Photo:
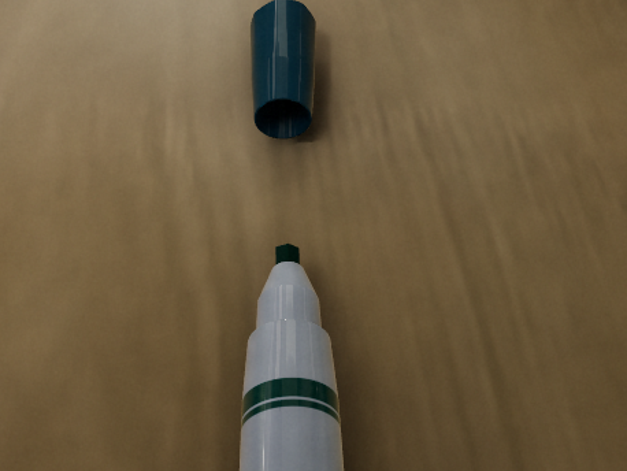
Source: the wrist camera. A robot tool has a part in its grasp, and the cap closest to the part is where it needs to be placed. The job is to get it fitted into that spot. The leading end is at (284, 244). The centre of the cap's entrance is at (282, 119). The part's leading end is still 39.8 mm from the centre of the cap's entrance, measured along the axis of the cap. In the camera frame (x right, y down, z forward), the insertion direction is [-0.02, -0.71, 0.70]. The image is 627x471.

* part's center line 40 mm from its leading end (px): (287, 420)
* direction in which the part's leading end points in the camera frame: [-0.03, -0.68, 0.73]
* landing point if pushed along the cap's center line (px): (284, 109)
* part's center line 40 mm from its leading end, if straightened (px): (285, 425)
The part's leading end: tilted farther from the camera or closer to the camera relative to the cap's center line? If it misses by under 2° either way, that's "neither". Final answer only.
farther
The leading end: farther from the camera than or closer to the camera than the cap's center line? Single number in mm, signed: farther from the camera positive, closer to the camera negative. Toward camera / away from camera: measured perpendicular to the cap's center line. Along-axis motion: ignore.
-3
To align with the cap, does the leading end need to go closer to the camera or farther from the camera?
farther
